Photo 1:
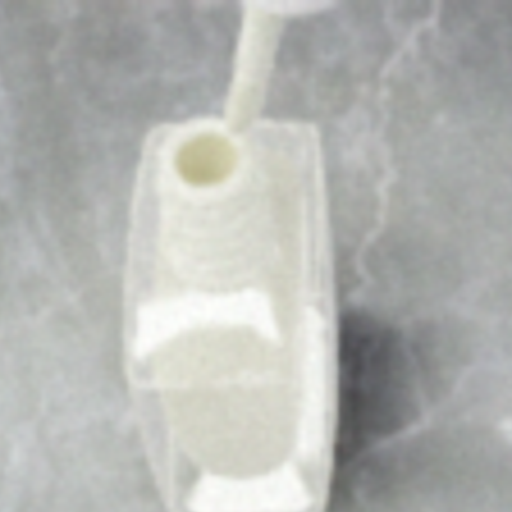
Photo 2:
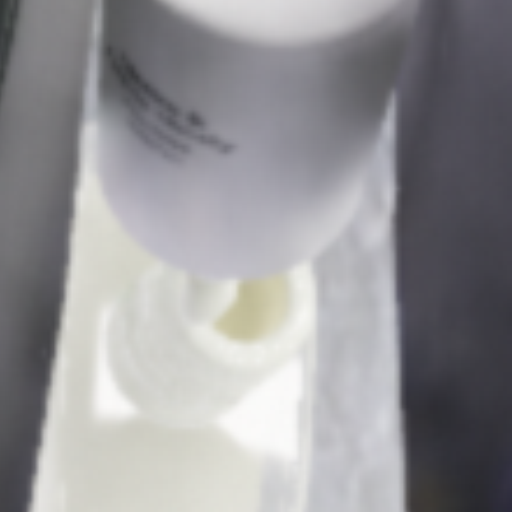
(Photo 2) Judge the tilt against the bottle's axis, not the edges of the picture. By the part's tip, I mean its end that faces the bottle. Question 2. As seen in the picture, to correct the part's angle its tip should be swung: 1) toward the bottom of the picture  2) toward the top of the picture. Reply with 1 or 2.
2
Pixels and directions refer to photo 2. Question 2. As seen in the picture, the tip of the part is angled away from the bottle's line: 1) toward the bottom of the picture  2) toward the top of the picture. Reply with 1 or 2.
1
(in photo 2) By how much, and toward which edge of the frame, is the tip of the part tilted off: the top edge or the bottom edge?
2° toward the bottom edge
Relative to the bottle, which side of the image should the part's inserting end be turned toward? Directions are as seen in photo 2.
Left
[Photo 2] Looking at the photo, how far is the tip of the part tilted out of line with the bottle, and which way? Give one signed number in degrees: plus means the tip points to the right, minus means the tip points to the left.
16°
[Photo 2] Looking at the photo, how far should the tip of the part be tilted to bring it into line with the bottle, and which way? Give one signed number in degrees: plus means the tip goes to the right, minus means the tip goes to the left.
-16°
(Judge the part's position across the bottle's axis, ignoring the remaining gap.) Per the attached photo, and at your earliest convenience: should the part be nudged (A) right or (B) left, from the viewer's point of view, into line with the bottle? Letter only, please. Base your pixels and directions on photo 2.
A
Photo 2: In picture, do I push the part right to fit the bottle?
Yes
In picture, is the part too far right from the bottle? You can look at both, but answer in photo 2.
No
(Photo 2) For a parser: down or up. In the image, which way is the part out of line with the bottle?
down
